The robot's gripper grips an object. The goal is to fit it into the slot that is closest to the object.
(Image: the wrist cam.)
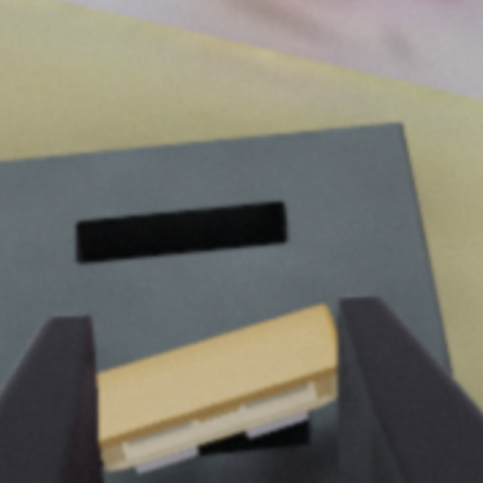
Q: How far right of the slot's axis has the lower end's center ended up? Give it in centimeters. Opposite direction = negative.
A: 0.2
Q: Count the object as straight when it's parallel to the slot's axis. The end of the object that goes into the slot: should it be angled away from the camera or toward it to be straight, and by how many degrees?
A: Toward the camera, 11°
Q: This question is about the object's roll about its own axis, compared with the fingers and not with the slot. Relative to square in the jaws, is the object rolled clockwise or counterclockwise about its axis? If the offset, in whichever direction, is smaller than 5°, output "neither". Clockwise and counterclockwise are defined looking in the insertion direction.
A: Counterclockwise
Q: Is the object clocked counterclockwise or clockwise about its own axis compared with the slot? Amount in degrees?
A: Counterclockwise, 11°
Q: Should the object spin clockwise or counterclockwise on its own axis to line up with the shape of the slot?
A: Clockwise
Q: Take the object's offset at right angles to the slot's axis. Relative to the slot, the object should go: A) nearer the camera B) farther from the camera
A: B
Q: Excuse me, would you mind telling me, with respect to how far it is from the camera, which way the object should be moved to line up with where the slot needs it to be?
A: Farther from the camera
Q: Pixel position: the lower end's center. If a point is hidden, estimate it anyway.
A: (222, 443)
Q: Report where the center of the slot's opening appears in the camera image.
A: (194, 429)
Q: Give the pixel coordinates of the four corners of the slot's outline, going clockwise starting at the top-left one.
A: (76, 415), (308, 391), (314, 443), (76, 468)
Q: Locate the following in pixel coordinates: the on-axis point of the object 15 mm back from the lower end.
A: (213, 384)
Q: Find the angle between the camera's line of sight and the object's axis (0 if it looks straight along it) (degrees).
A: 15°
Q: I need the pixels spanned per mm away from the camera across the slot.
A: 12.1
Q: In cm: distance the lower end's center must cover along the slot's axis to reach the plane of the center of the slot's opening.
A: 0.2 cm
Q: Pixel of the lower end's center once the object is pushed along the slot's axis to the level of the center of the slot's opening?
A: (223, 452)
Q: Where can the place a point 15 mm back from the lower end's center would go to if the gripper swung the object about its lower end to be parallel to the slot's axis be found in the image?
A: (211, 346)
